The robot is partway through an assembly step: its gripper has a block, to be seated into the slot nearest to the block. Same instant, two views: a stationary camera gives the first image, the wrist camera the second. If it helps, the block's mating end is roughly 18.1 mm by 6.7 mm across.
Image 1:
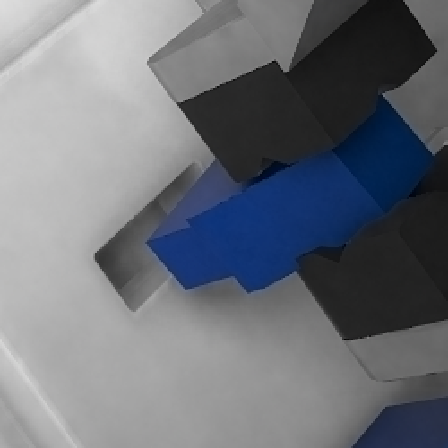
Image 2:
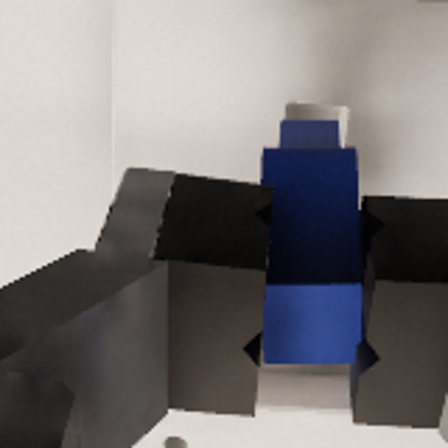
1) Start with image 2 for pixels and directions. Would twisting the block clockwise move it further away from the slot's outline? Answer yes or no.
No

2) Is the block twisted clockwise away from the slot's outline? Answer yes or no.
No

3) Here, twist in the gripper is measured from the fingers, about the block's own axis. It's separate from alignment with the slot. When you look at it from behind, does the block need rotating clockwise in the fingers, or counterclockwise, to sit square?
clockwise

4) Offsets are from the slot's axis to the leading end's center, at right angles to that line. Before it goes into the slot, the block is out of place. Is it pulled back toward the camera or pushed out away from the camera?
Pulled back

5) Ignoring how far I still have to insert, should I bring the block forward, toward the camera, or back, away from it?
I should bring it back.
